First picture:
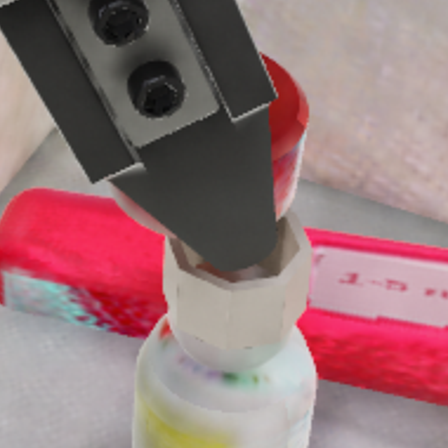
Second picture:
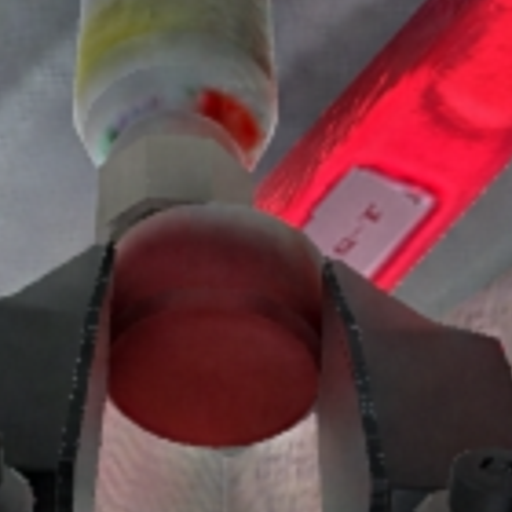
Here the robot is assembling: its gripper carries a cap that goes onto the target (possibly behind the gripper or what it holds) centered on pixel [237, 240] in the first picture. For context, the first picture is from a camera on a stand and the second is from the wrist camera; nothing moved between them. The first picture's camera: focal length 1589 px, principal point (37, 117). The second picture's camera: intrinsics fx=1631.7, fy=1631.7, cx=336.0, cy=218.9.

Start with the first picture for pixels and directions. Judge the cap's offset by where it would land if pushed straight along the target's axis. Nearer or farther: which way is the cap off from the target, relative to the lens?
Farther
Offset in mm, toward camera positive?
-2.9 mm
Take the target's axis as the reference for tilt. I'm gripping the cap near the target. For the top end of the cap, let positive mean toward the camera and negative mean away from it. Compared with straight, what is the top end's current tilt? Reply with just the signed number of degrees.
4.0
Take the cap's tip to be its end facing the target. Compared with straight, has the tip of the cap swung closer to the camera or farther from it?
farther
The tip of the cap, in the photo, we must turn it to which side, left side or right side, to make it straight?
right
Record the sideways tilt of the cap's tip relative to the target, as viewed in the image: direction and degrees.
Left, 1.7°
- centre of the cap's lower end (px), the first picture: (200, 176)
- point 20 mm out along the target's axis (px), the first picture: (248, 111)
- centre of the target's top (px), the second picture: (173, 256)
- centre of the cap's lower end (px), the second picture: (219, 282)
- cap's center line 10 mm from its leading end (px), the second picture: (213, 356)
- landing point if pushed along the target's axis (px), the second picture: (218, 232)
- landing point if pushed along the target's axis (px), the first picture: (197, 221)
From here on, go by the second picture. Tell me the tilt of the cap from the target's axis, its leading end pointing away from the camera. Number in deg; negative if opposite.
0.0
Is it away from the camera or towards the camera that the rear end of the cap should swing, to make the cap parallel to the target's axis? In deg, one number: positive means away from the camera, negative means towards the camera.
0.0
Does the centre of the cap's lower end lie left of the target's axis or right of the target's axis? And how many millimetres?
4.7 mm right
